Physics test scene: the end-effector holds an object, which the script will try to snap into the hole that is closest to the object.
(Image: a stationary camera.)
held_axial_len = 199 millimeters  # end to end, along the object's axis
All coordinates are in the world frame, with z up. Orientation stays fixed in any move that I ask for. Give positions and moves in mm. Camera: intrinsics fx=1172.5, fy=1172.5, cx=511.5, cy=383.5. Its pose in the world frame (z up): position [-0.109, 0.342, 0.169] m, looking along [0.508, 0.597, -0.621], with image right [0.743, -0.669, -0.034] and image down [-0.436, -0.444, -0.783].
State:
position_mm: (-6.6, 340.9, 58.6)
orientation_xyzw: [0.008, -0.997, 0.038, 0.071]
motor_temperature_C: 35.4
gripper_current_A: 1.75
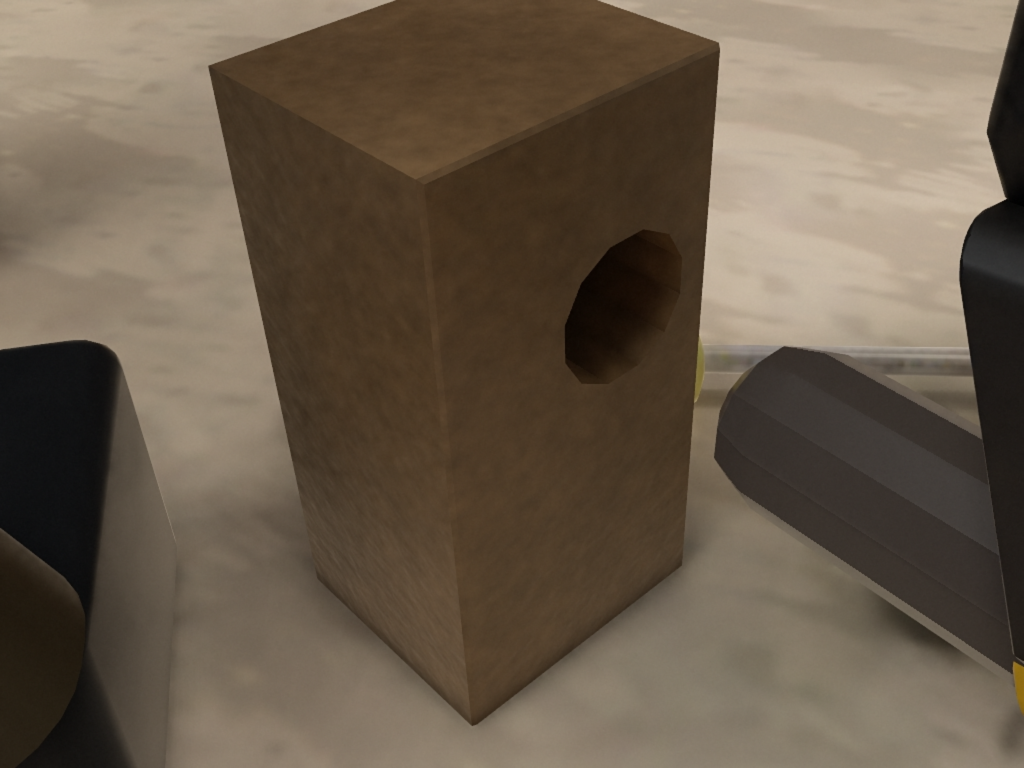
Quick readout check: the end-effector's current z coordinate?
58.6 mm
